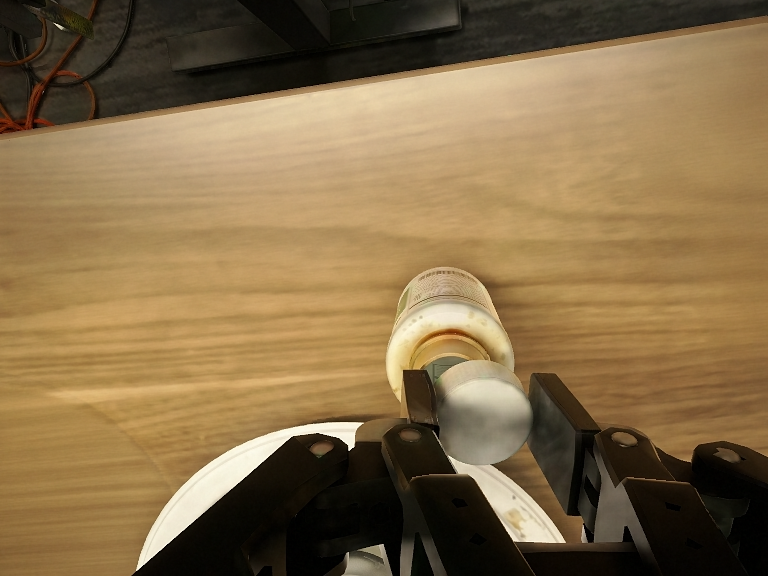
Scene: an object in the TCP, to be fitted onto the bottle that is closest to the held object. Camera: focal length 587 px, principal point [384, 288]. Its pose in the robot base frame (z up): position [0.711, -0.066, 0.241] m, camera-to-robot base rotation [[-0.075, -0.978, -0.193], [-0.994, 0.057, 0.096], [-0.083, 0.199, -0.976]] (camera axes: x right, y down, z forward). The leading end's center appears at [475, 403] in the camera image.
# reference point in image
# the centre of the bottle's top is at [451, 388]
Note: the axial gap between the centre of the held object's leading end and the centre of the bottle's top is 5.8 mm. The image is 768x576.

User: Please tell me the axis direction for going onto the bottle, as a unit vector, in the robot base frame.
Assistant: [0.00, 0.00, -1.00]

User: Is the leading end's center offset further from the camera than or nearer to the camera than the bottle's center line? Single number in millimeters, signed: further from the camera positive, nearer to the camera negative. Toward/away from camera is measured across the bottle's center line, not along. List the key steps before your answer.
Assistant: Leading end at [475, 403], bottle at [451, 388]
Gap along the axis ≈ 5.8 mm
Pushed straight on, it lands at [474, 395]
Its miss has a component of 9.2 px further from the camera
Scale that way ≈ 3.22 px/mm
Offset = 9.2 / 3.22 = 2.9 mm
Answer: 2.9

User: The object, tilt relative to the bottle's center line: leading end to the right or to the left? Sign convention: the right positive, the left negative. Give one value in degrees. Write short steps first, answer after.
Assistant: Leading end at [475, 403]
10 mm back along its center line: [482, 421]
If it were straight, that would be at [478, 418]
The difference has a component of 4.0 px to the right
At about 3.78 px/mm, that's 4.0 / 3.78 = 1.1 mm
Its back end leans asin(1.1 / 10) = 6° that way, so its leading end points to the left
Answer: -6

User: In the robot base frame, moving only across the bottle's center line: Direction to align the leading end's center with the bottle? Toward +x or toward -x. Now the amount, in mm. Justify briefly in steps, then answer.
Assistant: Move to the right ≈ -6.3 mm, along [0.07, -1.00, 0.00]
Move further from the camera ≈ -2.9 mm, along [-1.00, -0.07, 0.00]
x: -6.3 × 0.07 + -2.9 × -1.0 = 2.5 mm
Answer: 2.5 mm +x

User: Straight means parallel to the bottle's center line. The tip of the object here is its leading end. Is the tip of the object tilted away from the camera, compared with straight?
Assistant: No

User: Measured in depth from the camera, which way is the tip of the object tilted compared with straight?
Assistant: Toward the camera

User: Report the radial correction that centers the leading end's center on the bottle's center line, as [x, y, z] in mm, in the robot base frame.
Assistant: [2.4, 6.5, 0.0]

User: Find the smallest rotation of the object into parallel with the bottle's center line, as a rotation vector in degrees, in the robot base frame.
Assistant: [-7, 6, 0]

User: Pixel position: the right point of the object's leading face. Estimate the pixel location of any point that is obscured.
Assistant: [524, 395]

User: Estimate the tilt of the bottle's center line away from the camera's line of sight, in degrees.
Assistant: 21

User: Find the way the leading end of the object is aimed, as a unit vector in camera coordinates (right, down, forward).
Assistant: [-0.04, -0.30, 0.95]

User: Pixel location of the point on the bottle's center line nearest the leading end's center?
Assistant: [452, 396]
